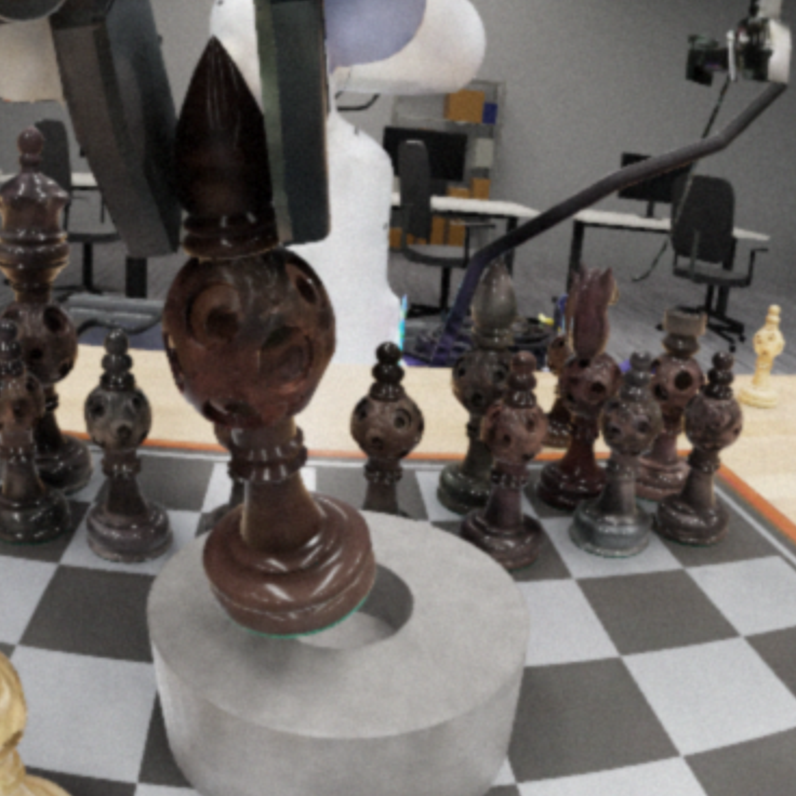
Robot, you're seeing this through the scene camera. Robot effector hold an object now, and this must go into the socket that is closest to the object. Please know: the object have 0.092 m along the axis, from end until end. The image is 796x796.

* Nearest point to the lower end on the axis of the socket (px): [340, 540]
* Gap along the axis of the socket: 14.4 mm
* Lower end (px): [293, 579]
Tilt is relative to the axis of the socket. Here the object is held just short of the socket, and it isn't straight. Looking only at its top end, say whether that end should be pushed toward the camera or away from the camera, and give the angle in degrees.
Away from the camera, 5°
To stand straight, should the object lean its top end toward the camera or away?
away
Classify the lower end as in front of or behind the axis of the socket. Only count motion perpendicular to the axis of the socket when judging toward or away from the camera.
In front
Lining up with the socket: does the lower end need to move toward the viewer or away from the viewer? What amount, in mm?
14.3 mm away
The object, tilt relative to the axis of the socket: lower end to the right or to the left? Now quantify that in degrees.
9° right
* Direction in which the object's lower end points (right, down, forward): [0.04, 0.96, 0.29]
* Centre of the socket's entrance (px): [338, 598]
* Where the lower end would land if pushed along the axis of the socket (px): [294, 639]
